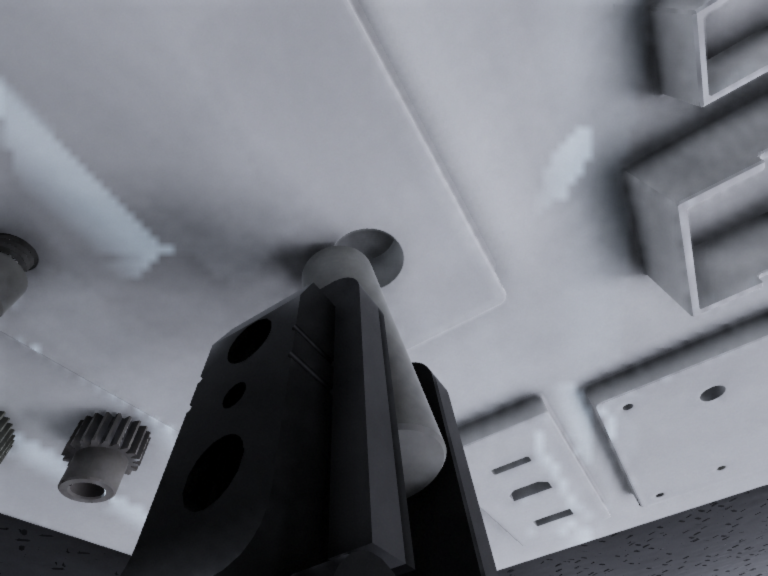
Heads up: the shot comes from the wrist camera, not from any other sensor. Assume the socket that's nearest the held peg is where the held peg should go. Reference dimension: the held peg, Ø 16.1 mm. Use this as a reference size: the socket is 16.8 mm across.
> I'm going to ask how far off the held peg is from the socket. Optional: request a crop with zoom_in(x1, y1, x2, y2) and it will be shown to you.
zoom_in(190, 170, 430, 410)
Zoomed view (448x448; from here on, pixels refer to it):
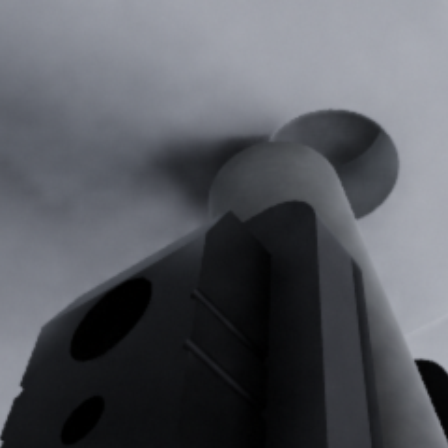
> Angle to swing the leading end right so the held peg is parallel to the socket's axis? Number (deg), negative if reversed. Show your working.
Leading end at [275, 199]
10 mm back along its center line: [287, 243]
If it were straight, that would be at [276, 251]
The difference has a component of 11.0 px right
At about 9.06 px/mm, that's 11.0 / 9.06 = 1.2 mm
Its tail end leans asin(1.2 / 10) = 7° that way, so its leading end points left
Answer: +7
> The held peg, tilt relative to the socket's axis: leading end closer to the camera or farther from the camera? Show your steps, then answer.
Leading end at [275, 199]
10 mm back along its center line: [287, 243]
If it were straight, that would be at [276, 251]
The difference has a component of 6.3 px closer to the camera
At about 7.0 px/mm, that's 6.3 / 7.0 = 0.9 mm
Its tail end leans asin(0.9 / 10) = 5° that way, so its leading end points farther from the camera
Answer: farther
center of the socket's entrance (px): [330, 170]
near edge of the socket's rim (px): [327, 110]
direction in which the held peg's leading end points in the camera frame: [-0.22, -0.52, 0.83]
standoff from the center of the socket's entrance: 2.1 mm
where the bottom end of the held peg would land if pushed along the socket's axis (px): [275, 189]
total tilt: 9°
